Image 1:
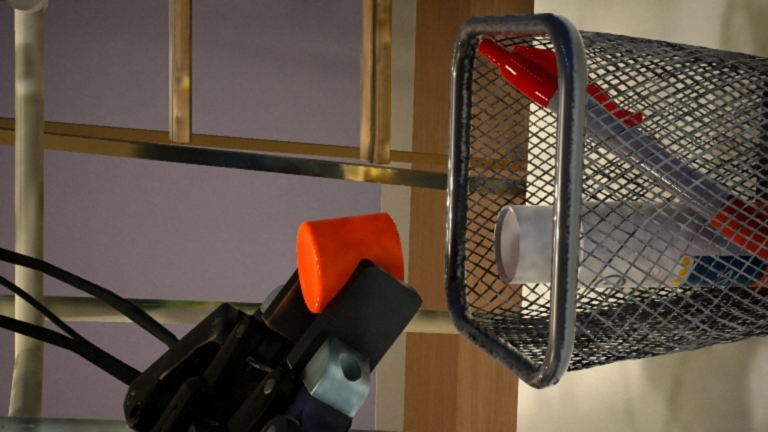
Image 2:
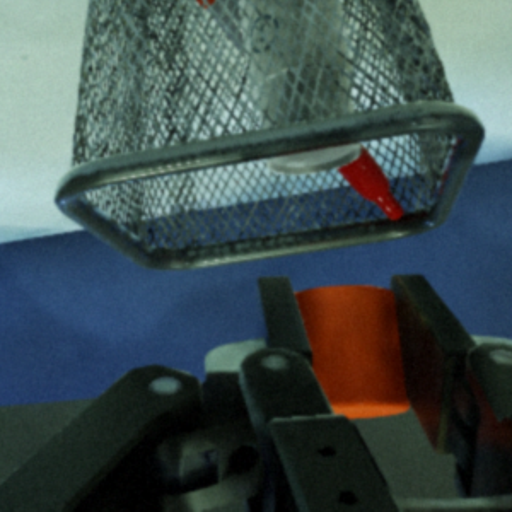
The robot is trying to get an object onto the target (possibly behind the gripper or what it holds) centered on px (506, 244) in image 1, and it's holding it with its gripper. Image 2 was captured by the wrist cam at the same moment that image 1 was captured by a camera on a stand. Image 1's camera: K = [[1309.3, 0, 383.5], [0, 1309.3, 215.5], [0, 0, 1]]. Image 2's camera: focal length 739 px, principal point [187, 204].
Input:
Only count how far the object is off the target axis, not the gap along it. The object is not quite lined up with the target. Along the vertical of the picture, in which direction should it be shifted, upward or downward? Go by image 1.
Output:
Upward

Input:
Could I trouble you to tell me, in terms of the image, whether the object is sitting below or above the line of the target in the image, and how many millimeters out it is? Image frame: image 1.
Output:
Below, 3.8 mm

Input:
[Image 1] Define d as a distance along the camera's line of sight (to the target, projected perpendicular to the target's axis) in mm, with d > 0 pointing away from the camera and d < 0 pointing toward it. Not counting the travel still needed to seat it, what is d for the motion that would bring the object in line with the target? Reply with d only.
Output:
-0.7

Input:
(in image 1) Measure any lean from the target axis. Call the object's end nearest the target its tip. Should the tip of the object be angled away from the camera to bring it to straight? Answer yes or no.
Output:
no

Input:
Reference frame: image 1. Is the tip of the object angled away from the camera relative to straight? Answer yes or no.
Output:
yes

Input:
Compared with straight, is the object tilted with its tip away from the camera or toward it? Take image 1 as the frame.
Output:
It's tilted with its tip away from the camera.

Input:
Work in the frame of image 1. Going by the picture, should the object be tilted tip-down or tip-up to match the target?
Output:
tip-down

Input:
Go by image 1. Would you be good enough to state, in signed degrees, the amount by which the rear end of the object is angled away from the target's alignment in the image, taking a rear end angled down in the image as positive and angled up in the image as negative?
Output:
+6°

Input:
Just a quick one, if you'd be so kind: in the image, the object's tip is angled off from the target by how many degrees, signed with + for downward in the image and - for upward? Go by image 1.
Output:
-6°
